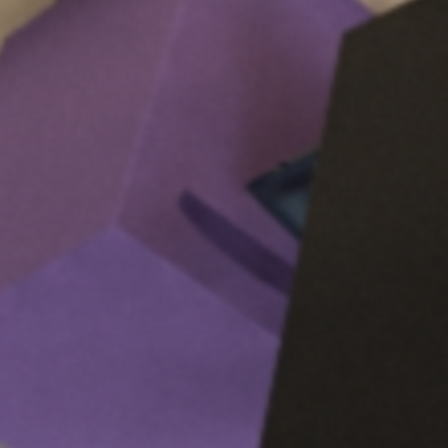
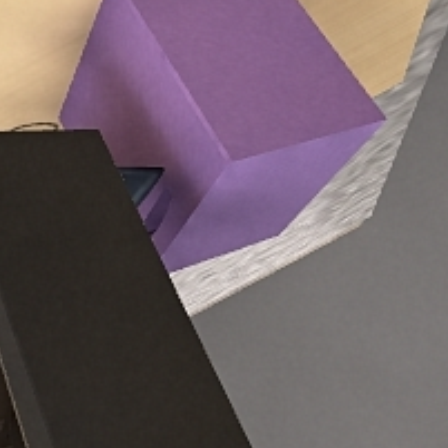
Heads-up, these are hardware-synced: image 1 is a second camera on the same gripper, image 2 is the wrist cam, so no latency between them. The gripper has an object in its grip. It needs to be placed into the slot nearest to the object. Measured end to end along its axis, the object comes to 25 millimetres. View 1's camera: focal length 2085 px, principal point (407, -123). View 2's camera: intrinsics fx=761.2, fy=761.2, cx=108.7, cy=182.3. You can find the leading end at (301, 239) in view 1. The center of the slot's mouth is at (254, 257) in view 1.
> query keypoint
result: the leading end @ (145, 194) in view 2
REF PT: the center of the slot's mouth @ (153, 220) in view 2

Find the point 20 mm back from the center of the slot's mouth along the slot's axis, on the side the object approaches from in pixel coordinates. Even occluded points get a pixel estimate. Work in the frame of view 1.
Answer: (415, 170)

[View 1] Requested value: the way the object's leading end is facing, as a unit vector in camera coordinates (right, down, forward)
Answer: [-0.80, 0.48, 0.35]

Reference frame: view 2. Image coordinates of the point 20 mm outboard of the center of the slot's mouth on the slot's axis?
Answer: (57, 249)

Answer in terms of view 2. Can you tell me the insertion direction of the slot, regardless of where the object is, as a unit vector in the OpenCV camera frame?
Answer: [0.86, -0.23, 0.47]

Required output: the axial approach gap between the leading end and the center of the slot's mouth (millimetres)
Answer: 1.2 mm

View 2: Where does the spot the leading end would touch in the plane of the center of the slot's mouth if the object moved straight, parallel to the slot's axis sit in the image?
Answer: (150, 192)

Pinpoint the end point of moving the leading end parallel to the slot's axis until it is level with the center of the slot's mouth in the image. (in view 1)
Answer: (292, 244)

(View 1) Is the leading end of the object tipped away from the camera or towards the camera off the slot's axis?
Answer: Towards

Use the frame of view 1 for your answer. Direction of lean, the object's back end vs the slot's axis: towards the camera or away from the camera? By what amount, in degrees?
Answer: Away, 13°

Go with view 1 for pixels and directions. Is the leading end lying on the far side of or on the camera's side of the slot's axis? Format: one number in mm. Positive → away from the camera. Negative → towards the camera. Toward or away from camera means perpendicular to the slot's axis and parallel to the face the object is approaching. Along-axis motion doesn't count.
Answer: 5.2

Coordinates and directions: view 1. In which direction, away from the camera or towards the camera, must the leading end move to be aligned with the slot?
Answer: Towards
